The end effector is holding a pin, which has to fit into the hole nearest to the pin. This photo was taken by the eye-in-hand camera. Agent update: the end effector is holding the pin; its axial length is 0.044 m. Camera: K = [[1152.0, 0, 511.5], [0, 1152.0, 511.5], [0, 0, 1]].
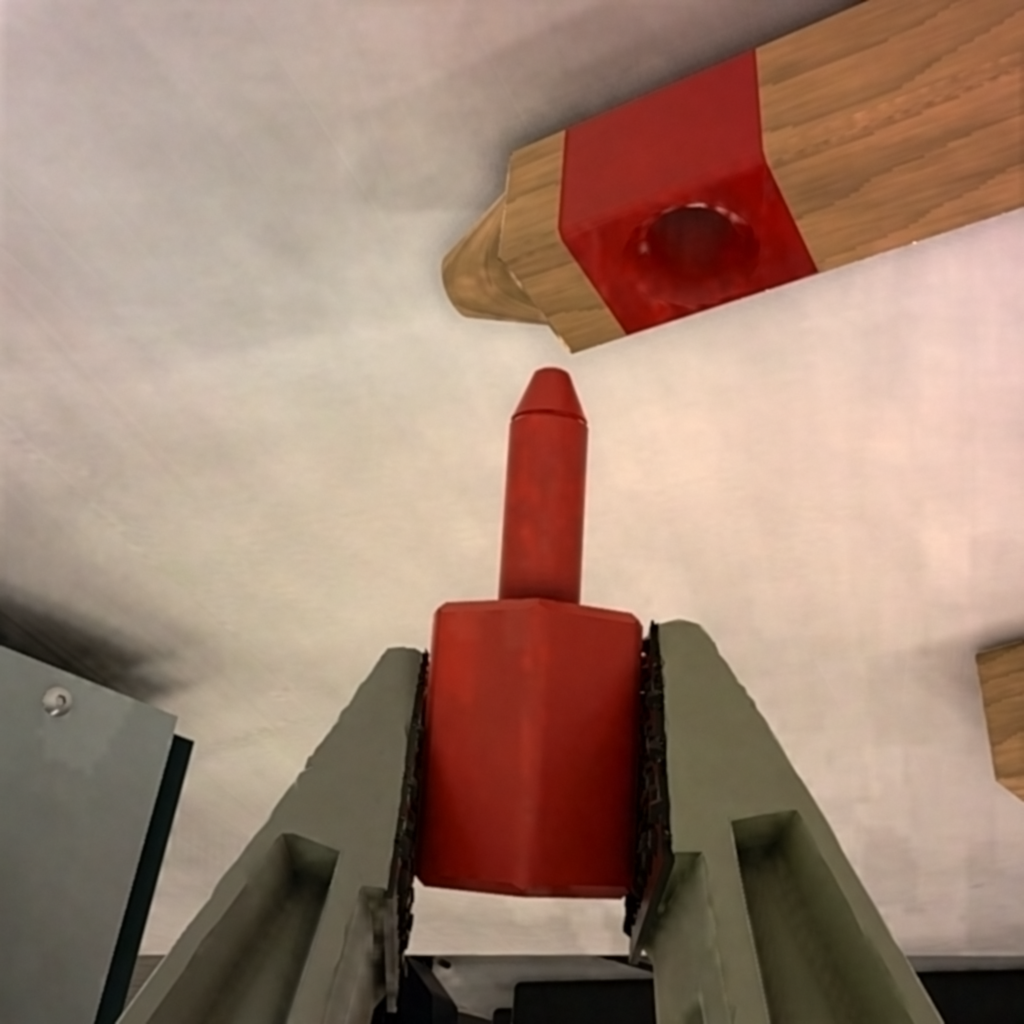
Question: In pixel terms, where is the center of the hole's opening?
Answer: (691, 256)
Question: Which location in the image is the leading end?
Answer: (551, 371)
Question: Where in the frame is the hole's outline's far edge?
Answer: (687, 300)
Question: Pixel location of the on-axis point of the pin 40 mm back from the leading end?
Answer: (525, 837)
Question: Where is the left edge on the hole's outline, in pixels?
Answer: (629, 256)
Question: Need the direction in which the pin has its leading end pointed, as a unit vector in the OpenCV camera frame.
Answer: [0.06, -0.97, 0.25]
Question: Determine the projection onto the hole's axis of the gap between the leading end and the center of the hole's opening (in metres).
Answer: 0.014 m
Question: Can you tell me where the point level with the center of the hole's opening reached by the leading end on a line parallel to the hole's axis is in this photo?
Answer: (559, 263)
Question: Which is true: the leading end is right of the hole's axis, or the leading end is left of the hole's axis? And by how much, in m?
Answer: Left, 0.012 m
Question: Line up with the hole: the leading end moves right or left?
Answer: Right
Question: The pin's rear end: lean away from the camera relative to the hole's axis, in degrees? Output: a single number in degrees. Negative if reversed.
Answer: 19.8
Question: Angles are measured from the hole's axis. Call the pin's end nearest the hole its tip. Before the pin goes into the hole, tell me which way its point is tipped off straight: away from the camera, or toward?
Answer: Toward
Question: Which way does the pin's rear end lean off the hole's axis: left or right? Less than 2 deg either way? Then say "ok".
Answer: ok
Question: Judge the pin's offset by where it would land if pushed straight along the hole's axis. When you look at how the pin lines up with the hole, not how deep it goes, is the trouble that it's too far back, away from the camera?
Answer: Yes
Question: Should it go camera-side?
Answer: Yes.
